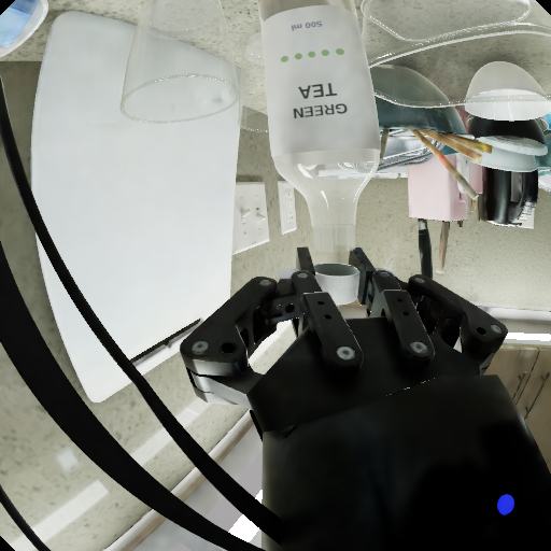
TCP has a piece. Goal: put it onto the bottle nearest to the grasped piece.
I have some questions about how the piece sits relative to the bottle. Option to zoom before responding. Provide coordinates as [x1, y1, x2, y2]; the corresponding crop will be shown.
[280, 220, 390, 330]
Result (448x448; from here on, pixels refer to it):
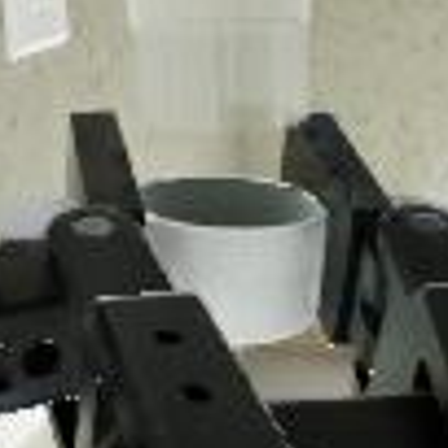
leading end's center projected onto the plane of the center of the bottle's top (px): (222, 126)
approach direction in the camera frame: [-0.08, -0.95, -0.29]
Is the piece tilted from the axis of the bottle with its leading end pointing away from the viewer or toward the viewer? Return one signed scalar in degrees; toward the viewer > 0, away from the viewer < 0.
0
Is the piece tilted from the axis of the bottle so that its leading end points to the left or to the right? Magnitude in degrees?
right, 4 deg
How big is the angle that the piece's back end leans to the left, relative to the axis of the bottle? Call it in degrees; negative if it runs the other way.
4
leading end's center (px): (224, 200)
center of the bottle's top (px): (223, 117)
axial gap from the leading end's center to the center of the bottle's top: 1.1 cm
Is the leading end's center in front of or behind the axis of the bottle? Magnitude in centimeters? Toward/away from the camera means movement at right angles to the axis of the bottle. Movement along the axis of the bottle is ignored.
Unclear from this view: probably between 1.4 cm in front and 0.0 cm. I'd look again from closer, or from another side.
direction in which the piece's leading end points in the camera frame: [-0.01, -0.95, -0.31]
